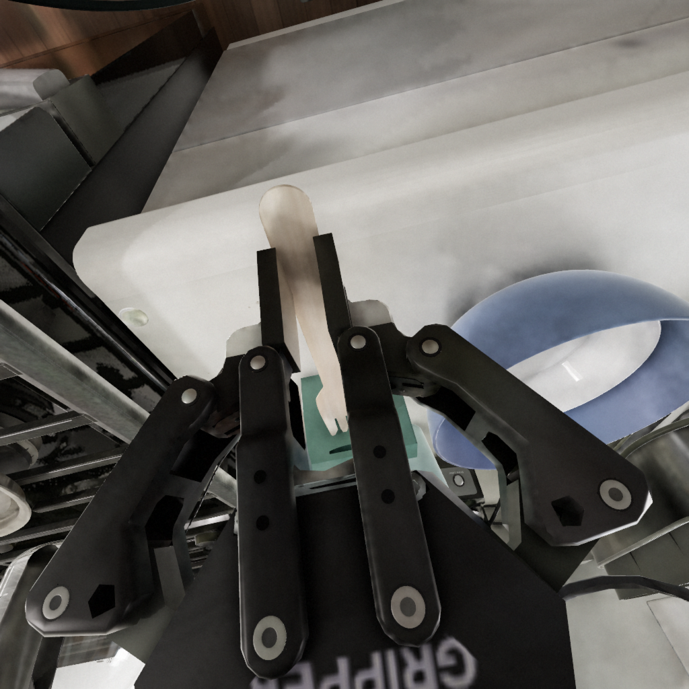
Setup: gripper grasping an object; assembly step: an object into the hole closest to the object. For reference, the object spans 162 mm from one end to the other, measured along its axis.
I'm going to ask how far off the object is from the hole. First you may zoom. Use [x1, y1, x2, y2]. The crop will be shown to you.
[270, 320, 450, 500]
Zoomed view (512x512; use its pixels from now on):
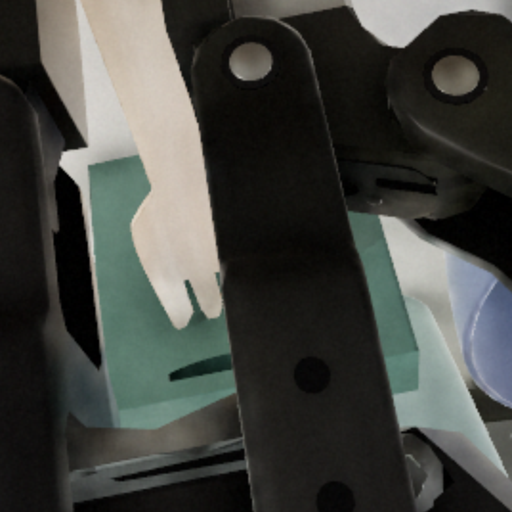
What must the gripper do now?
Move the object 3.2 mm to the left and 9.9 mm nearer to the camera. Then push it straight in.
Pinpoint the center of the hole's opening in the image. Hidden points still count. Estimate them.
(228, 361)
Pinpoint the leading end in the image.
(229, 314)
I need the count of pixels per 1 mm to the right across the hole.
4.5
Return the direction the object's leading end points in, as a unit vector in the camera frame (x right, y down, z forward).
[0.15, 0.64, 0.75]
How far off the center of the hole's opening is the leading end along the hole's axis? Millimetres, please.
2.3 mm
